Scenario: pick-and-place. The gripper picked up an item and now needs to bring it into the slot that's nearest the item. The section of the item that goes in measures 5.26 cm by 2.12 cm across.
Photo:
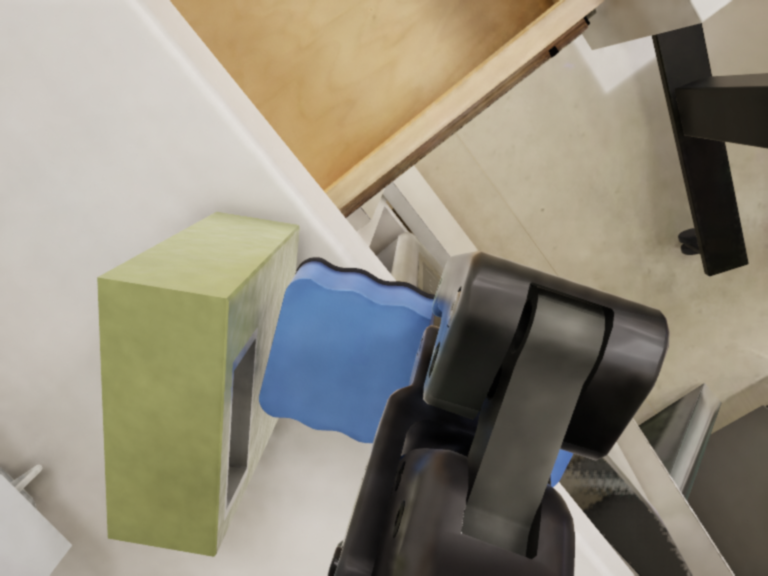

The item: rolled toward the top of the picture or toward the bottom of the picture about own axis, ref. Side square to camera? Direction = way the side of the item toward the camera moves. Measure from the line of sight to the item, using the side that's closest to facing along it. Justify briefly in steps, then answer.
Across its leading end, its midline runs from (263, 389) to (293, 269)
Square to the camera, that would run from (256, 399) to (297, 266)
So it's rolled about 27° toward the bottom of the picture
So: Down
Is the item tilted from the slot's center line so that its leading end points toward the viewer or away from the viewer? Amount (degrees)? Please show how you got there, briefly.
If it were straight, the item would be seen about 79° from end-on
It's seen about 84° from end-on
Its back end leans 84 - 79 = 5° away from the viewer, so its leading end points toward the viewer
So: Toward, 5°
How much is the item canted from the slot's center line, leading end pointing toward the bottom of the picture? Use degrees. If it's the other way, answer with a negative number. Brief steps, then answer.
Leading end at (277, 331)
30 mm back along its center line: (362, 356)
If it were straight, that would be at (365, 346)
The difference has a component of 9.9 px toward the bottom of the picture
At about 2.98 px/mm, that's 9.9 / 2.98 = 3.3 mm
Its back end leans asin(3.3 / 30) = 6° that way, so its leading end points toward the top of the picture
So: -6
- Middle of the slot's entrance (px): (241, 424)
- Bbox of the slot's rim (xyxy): [226, 337, 256, 511]
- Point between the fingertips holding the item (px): (443, 375)
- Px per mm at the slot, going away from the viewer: 0.8
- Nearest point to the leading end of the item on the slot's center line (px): (259, 427)
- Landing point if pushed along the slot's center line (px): (259, 328)
